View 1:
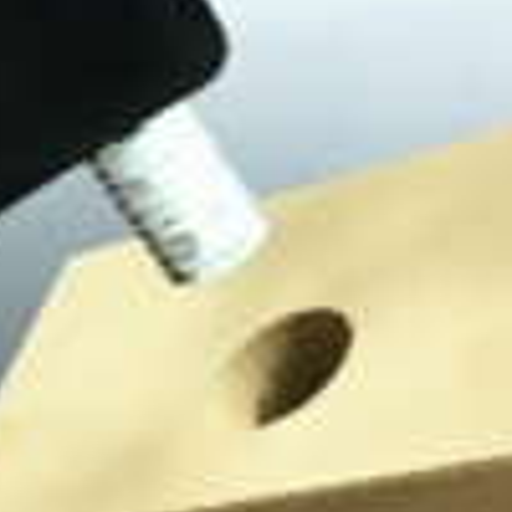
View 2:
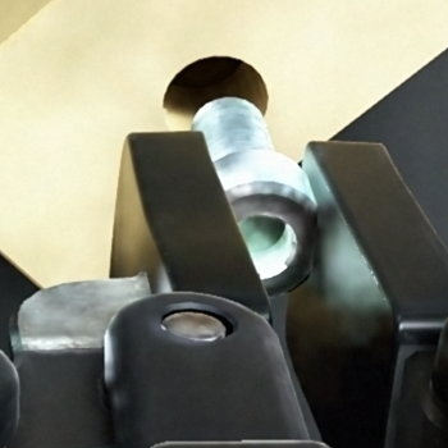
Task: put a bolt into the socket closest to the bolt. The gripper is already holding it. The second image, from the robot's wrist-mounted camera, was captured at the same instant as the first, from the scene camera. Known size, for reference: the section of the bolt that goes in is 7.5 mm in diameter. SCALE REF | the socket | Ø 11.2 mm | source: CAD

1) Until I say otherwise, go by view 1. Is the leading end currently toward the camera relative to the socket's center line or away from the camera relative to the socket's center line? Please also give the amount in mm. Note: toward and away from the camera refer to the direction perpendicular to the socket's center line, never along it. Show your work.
View 1: leading end at (216, 247), socket at (278, 369)
View 2: leading end at (227, 131), socket at (215, 103)
Let g be the gap along the axis, d the offset away from view 1's camera, and s the offset to the right in view 1
s ≈ 1.9 mm
In view 1 it looks 8.5 mm out along the axis: 0.87 g + 0.5 d = 8.5
In view 2 it looks 0.3 mm across the axis (right is positive): -0.93 d + 0.38 s = 0.3
Solving: g = 9.5 mm, d = 0.5 mm
So: 0.5 mm away

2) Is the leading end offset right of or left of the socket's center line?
Right

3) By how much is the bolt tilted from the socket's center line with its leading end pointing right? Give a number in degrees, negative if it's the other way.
-4

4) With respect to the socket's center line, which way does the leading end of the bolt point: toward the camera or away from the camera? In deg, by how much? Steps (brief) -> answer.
If it were straight, the bolt would be seen about 63° from end-on
It's seen about 66° from end-on
Its tail end leans 66 - 63 = 3° away from the camera, so its leading end points toward the camera
So: 3° toward
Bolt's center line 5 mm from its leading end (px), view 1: (175, 189)
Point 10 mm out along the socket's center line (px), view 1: (191, 263)
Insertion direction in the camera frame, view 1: [0.64, 0.72, 0.27]
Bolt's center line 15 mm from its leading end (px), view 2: (246, 200)
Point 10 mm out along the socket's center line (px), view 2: (229, 150)
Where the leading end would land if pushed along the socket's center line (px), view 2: (214, 86)
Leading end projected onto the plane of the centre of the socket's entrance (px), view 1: (299, 348)
